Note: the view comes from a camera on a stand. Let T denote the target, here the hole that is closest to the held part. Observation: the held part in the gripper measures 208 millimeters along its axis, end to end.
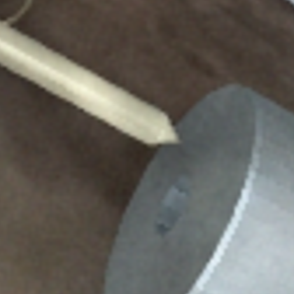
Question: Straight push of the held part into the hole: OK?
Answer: No. Move the held part 6.6 mm down in the image. Then guide it straight in.
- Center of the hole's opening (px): (172, 205)
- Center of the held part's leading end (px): (179, 141)
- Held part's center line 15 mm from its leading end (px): (63, 77)
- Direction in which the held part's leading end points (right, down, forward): [0.86, 0.48, 0.17]

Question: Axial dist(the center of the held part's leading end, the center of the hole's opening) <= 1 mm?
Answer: No
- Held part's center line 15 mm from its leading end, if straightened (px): (62, 78)
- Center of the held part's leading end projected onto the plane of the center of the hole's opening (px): (200, 153)
